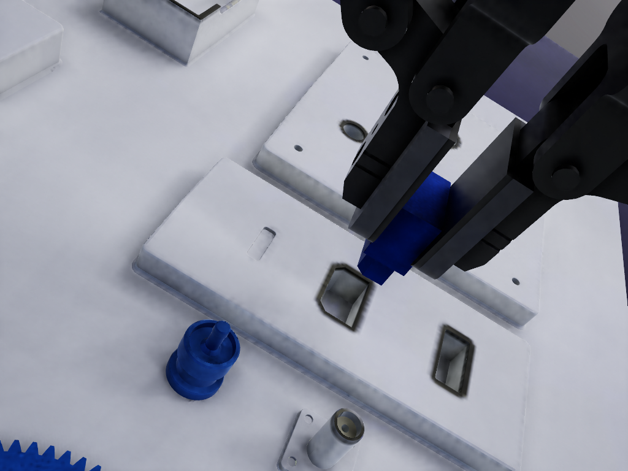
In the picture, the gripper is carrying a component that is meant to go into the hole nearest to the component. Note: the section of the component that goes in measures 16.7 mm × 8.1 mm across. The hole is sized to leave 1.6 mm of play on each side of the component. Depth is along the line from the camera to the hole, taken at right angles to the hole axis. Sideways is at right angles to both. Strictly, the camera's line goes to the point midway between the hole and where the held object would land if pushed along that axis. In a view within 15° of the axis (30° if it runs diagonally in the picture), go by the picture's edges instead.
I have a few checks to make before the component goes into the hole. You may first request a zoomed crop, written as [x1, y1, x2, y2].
[240, 120, 500, 380]
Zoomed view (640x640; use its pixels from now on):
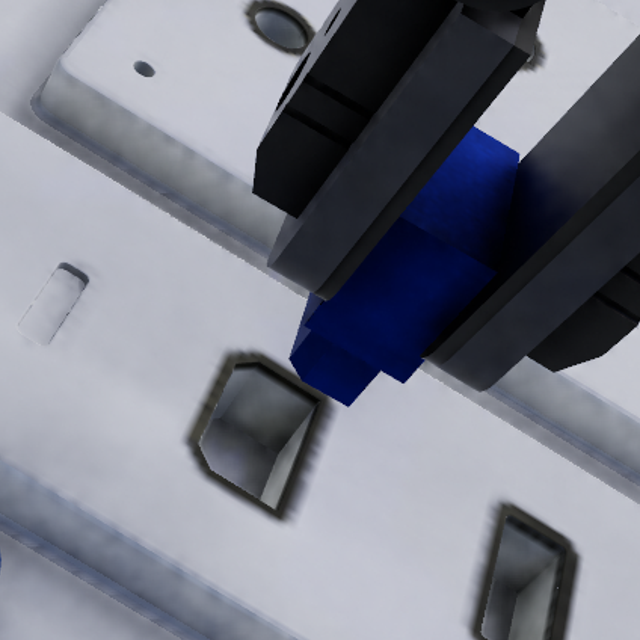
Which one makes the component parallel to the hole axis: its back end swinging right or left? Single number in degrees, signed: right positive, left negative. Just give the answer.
-1
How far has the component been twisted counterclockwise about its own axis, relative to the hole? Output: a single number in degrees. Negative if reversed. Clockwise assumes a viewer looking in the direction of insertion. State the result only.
+4
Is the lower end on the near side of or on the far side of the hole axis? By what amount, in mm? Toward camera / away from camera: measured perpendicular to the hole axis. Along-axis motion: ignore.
near side, 2.5 mm
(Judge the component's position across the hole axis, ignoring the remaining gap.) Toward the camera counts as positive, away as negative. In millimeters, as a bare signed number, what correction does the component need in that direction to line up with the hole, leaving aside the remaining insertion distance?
-2.5
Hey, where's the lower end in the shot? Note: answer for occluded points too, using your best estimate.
(331, 340)
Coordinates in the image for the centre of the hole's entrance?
(259, 427)
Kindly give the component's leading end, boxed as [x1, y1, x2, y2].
[289, 286, 373, 407]
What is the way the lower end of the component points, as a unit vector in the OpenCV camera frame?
[-0.42, 0.63, 0.65]
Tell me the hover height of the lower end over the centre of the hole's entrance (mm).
19.3 mm
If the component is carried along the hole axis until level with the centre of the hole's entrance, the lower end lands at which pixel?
(252, 441)
